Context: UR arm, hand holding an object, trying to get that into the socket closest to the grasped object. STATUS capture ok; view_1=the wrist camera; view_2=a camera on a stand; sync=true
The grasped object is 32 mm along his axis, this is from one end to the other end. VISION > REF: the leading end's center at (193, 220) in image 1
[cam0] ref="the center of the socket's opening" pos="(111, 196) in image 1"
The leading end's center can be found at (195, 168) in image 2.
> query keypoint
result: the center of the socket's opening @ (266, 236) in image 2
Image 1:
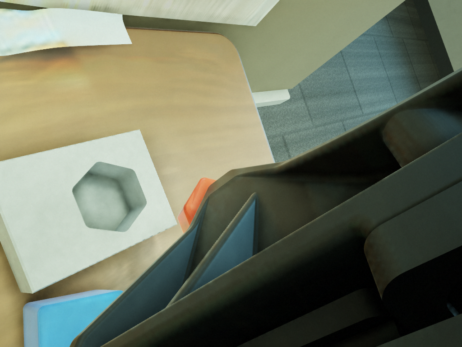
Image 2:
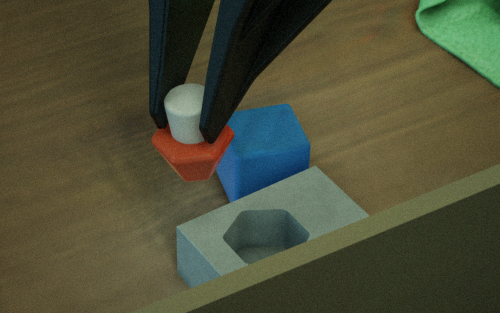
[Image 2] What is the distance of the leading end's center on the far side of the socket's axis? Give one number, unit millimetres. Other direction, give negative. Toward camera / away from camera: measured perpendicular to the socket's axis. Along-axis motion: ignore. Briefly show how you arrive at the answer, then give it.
Image 2: leading end at (195, 168), socket at (266, 236)
Image 1: leading end at (193, 220), socket at (111, 196)
Let g be the gap along the axis, d the offset away from image 2's camera, and s the offset to the right in image 2
s ≈ -25.6 mm
In image 2 it looks 22.8 mm out along the axis: 0.72 g + 0.69 d + 0.03 s = 22.8
In image 1 it looks 22.5 mm out along the axis: 0.39 g - 0.61 d - 0.69 s = 22.5
Solving: g = 25.0 mm, d = 8.1 mm
=> 8.1

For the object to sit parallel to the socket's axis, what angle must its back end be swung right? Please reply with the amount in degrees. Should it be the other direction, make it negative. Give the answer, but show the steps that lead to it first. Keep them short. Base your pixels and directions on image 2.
Leading end at (195, 168)
30 mm back along its center line: (189, 102)
If it were straight, that would be at (195, 101)
The difference has a component of 6.0 px left
At about 2.96 px/mm, that's 6.0 / 2.96 = 2.0 mm
Its back end leans asin(2.0 / 30) = 4° that way, so its leading end points right
=> 4

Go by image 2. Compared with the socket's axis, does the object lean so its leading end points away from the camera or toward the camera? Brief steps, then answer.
Leading end at (195, 168)
30 mm back along its center line: (189, 102)
If it were straight, that would be at (195, 101)
The difference has a component of 1.5 px toward the camera
At about 1.83 px/mm, that's 1.5 / 1.83 = 0.8 mm
Its back end leans asin(0.8 / 30) = 2° that way, so its leading end points away from the camera
=> Away

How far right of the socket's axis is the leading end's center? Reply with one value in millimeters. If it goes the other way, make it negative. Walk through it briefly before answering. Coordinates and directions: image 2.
Leading end at (195, 168), socket at (266, 236)
Gap along the axis ≈ 24.9 mm
Pushed straight in, it lands at (196, 219)
Its miss has a component of 70.3 px left
Scale that way ≈ 2.75 px/mm
Offset = 70.3 / 2.75 = 25.6 mm
=> -25.6
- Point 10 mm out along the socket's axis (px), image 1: (121, 192)
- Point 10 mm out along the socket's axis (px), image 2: (267, 215)
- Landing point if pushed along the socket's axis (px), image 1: (163, 227)

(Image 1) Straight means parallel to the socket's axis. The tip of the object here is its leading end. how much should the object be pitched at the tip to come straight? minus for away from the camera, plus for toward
-4°

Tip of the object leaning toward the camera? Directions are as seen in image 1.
Yes
